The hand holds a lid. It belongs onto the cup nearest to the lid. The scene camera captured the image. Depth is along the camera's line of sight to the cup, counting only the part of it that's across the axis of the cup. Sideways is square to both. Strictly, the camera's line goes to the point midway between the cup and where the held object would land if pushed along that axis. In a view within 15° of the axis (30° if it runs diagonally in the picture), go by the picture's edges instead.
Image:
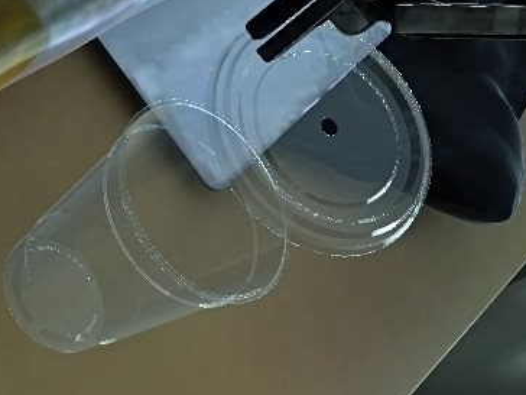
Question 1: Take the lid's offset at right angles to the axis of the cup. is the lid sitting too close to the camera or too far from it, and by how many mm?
too close to the camera, 21.7 mm
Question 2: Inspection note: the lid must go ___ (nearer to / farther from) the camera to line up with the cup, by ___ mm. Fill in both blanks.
Farther from, 21.7 mm
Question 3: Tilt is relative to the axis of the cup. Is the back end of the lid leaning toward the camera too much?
Yes
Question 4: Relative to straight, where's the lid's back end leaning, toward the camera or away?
It's leaning toward the camera.
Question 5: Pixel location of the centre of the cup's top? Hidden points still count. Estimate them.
(207, 198)
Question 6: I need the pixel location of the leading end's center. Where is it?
(318, 135)
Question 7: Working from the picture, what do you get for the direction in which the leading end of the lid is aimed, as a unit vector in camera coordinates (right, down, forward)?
[-0.47, 0.37, 0.80]
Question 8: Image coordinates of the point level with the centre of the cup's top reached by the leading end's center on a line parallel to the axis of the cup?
(180, 221)
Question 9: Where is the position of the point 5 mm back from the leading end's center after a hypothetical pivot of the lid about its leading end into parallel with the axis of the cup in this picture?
(327, 129)
